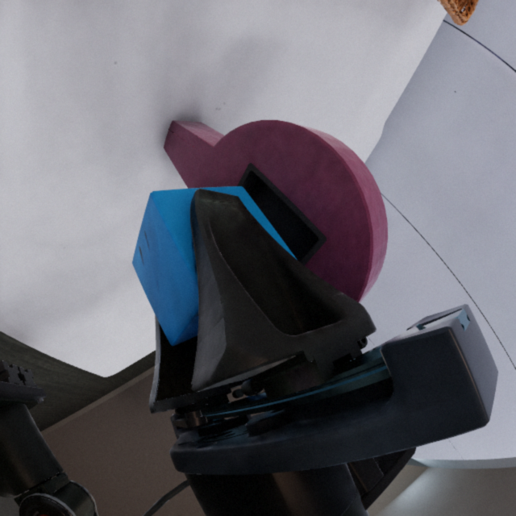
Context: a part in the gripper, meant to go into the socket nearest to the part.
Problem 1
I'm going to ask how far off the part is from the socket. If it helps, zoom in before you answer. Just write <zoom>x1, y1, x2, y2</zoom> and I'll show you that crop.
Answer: <zoom>120, 100, 380, 360</zoom>
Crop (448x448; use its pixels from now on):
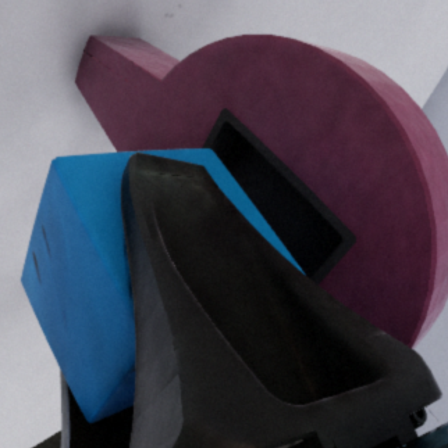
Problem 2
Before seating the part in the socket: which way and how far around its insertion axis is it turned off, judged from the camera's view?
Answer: clockwise 4°
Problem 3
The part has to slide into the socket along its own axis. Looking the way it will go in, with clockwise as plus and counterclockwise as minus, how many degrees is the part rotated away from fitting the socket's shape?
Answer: +4°
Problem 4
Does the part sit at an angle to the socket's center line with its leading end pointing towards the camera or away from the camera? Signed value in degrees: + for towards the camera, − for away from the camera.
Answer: 1
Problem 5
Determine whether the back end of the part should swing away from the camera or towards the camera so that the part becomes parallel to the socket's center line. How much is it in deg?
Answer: 1° towards
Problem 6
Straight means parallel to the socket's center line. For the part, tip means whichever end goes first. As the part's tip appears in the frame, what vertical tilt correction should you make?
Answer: Tip tilted up
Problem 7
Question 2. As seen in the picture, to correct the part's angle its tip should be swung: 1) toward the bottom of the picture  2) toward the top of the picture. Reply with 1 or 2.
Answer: 2
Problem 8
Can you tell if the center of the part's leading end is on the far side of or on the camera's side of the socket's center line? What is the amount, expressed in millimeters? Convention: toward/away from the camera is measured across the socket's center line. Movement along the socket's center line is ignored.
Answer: 2.3 mm to the far side
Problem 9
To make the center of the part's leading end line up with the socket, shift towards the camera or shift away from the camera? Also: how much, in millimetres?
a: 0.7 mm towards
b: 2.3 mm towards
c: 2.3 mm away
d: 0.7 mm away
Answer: b
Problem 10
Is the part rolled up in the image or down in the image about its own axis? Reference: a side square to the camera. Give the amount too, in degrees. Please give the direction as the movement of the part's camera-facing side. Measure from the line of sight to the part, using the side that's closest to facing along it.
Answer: 27° up
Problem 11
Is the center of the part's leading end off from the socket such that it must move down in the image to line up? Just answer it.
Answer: no
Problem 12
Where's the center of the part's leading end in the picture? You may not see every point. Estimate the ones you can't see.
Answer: (216, 262)
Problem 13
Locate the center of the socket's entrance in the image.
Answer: (240, 236)
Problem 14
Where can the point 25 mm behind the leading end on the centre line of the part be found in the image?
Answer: (149, 280)
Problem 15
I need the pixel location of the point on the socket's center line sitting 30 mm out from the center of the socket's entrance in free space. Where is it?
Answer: (168, 259)
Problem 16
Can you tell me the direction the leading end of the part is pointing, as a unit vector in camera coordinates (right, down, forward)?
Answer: [0.69, -0.21, 0.69]
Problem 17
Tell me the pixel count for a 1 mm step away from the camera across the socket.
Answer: 2.3
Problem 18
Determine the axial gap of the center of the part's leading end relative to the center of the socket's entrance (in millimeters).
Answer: 11.3
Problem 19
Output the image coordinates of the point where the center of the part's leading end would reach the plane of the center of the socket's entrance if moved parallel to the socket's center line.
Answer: (240, 253)
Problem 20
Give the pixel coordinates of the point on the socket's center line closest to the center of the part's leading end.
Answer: (215, 244)
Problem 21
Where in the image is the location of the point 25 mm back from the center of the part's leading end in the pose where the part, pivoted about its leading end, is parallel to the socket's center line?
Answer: (152, 286)
